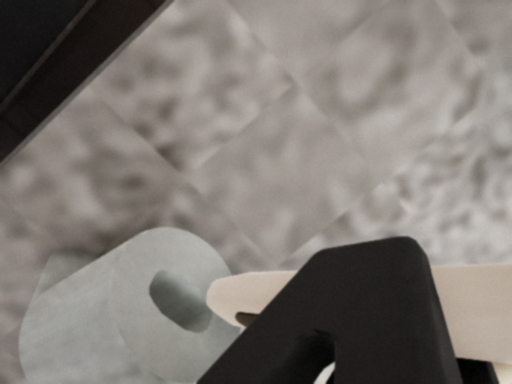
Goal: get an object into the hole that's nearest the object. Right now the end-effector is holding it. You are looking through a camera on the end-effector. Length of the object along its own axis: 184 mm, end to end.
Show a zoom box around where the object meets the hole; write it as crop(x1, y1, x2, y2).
crop(100, 220, 250, 370)
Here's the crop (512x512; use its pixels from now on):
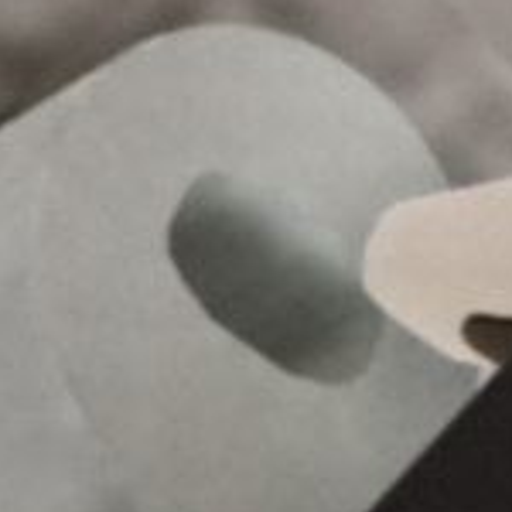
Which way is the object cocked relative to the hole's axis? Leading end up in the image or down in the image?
Up
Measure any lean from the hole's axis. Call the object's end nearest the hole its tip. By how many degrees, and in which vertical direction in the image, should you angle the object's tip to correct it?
15° down
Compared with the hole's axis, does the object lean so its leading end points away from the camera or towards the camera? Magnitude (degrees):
5° away
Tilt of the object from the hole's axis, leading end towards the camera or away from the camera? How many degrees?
5° away
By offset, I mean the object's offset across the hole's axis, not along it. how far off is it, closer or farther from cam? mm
farther, 1.0 mm
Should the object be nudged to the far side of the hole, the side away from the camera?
No
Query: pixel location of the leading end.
(394, 280)
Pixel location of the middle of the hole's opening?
(279, 278)
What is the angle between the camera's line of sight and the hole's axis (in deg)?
39
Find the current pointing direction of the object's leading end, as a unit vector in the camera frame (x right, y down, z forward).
[-0.69, 0.11, 0.72]
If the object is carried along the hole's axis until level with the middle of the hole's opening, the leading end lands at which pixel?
(309, 315)
